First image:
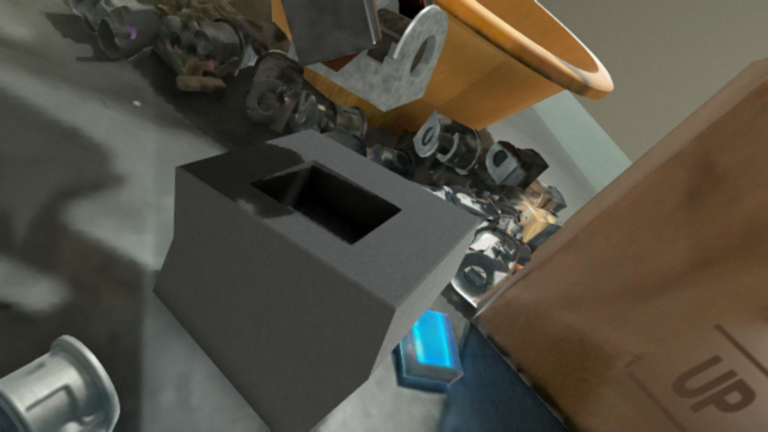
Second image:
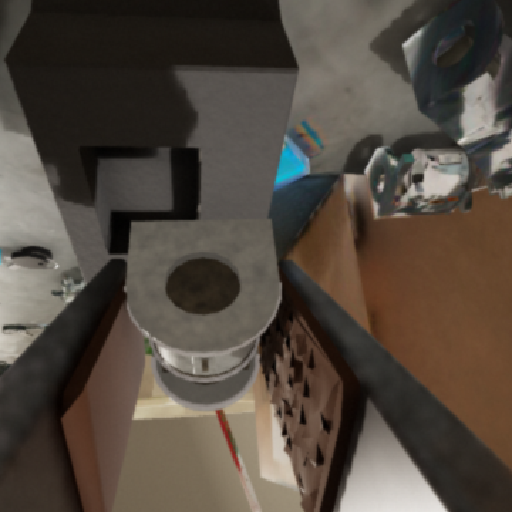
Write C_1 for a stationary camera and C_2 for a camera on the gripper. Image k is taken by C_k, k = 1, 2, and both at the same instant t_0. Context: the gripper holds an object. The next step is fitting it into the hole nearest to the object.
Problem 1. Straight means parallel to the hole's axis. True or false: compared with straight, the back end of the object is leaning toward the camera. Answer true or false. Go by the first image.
true
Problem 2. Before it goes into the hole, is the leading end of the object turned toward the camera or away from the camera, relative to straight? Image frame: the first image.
away
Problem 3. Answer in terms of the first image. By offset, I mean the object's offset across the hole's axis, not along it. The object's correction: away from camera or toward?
Toward the camera.
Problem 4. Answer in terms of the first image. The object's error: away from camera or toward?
Away from the camera.
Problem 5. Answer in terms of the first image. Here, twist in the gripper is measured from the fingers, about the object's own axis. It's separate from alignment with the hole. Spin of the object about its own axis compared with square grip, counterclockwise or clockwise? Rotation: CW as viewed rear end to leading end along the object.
counterclockwise
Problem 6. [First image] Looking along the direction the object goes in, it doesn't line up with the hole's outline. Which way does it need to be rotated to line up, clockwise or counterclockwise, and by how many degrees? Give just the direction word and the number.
clockwise 3
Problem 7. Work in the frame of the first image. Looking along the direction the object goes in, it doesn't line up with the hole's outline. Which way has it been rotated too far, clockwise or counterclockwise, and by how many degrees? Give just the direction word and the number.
counterclockwise 3
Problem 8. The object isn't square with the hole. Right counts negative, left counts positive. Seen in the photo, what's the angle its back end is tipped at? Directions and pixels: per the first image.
-4°
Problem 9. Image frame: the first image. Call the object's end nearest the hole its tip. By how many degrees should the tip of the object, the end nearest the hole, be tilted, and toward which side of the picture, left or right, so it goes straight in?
4° to the right
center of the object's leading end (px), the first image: (358, 77)
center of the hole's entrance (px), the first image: (329, 197)
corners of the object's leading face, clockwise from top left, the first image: (287, 56), (337, 50), (422, 97), (384, 111)
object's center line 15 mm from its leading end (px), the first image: (373, 32)
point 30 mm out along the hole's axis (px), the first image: (350, 112)
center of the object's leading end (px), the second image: (203, 274)
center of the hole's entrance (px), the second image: (147, 208)
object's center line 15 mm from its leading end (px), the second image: (204, 328)
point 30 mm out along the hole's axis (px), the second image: (142, 282)
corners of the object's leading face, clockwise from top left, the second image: (131, 221), (271, 218), (253, 310), (155, 313)
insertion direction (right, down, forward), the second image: [-0.05, -0.84, 0.54]
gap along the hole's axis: 36 mm
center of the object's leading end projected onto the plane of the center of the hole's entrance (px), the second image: (199, 182)
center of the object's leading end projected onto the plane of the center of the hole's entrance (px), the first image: (335, 172)
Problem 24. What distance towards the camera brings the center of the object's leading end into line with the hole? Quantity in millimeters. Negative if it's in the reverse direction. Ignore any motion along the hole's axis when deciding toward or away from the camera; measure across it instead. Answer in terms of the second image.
-10
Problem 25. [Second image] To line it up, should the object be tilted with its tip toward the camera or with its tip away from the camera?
Tilt it 5° with its tip away from the camera.
